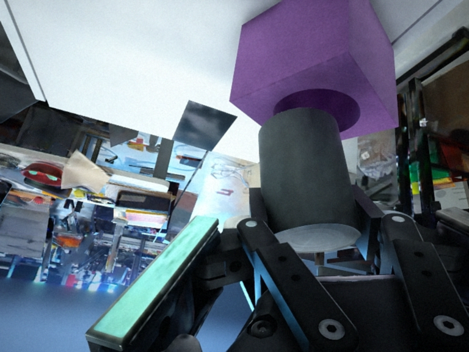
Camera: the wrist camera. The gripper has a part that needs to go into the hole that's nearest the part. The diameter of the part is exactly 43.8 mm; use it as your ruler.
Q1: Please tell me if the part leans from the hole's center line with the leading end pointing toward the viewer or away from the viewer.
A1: away

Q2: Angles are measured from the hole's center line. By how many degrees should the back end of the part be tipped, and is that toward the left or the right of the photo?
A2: 10°, toward the left.

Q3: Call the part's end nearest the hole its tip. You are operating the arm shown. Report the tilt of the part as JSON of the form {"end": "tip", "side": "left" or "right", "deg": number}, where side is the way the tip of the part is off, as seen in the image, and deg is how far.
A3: {"end": "tip", "side": "left", "deg": 10}

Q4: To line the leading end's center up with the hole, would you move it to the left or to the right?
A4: right

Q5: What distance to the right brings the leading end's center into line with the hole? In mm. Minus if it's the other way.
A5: 9.5
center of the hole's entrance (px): (315, 115)
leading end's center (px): (297, 133)
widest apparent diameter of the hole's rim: 87 px
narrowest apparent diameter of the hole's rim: 48 px
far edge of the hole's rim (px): (313, 136)
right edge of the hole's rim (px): (360, 116)
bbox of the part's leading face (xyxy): [258, 106, 337, 154]
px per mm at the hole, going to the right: 1.8
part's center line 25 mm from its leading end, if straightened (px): (294, 173)
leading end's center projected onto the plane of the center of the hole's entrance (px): (298, 115)
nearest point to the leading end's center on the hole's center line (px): (314, 133)
